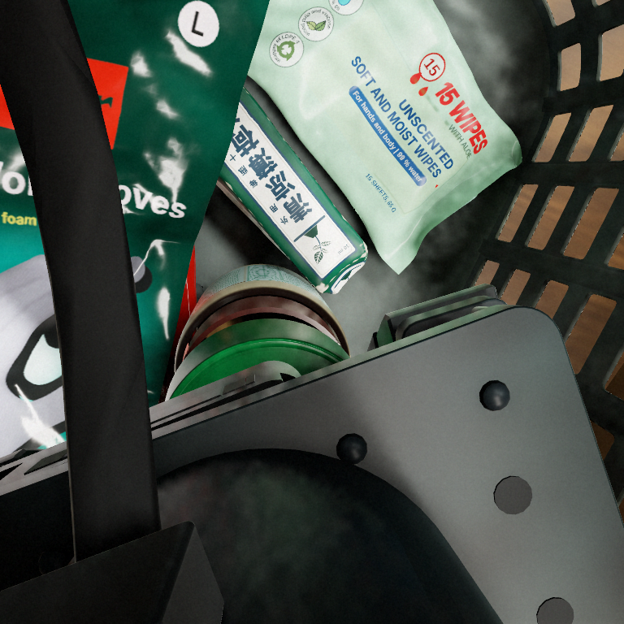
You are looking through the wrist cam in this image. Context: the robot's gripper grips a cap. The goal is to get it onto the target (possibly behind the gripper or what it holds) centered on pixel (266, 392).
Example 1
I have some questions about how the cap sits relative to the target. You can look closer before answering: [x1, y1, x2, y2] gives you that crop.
[100, 260, 420, 580]
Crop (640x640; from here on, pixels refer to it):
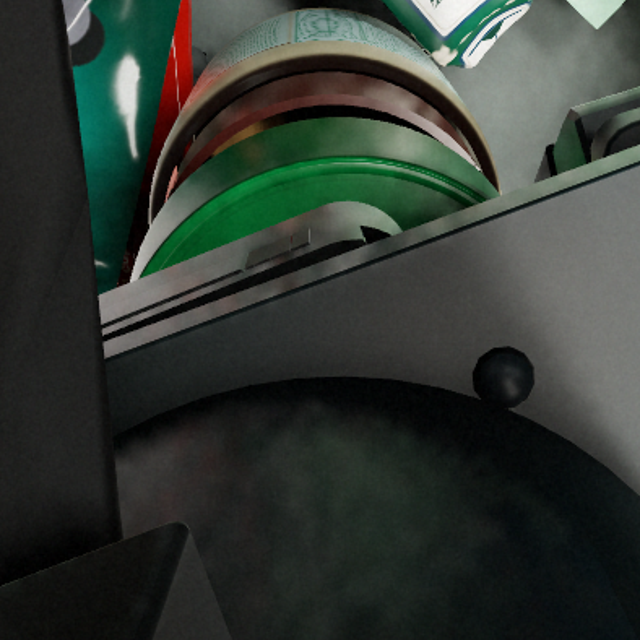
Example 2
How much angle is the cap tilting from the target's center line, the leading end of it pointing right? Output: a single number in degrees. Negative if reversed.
-1.8
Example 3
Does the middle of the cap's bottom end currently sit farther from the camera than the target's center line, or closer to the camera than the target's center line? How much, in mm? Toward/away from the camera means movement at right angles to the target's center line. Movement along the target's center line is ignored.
6.8 mm farther
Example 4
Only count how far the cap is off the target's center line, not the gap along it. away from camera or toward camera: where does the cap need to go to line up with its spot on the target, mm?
toward camera, 6.8 mm
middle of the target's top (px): [332, 265]
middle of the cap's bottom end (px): [336, 312]
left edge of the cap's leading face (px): [129, 336]
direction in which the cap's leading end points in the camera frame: [-0.15, -0.24, 0.96]
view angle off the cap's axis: 25.3°
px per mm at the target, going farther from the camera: 5.6
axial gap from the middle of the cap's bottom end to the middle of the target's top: 3.8 mm
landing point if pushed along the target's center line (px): [335, 302]
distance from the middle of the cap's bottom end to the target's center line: 6.8 mm
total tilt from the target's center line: 2.0°
